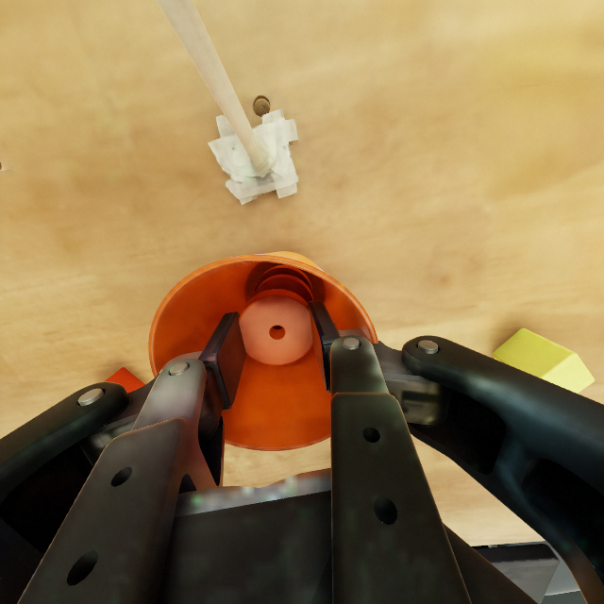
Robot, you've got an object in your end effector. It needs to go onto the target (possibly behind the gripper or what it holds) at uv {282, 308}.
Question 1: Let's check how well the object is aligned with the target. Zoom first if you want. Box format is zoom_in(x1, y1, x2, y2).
zoom_in(220, 230, 370, 380)
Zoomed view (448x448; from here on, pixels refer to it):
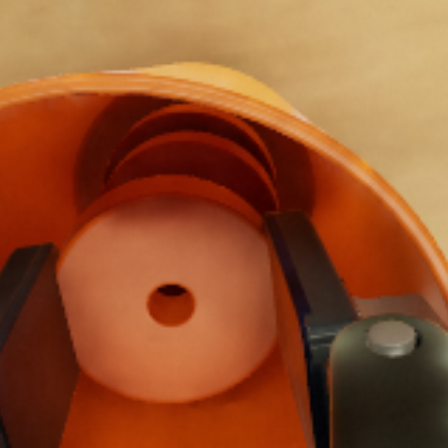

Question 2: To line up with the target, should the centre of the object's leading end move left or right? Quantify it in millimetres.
Right, 1 mm

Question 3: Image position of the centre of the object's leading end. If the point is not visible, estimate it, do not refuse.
(172, 277)

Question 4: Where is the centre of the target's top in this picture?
(187, 232)

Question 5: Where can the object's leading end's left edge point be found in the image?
(61, 255)

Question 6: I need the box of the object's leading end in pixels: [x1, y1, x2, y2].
[60, 172, 280, 370]

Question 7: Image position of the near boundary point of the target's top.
(210, 144)

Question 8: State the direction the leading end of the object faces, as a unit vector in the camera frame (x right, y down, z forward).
[-0.09, -0.36, 0.93]

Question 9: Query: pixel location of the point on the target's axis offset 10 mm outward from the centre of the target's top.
(182, 253)

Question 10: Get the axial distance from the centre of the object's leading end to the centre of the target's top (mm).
20 mm
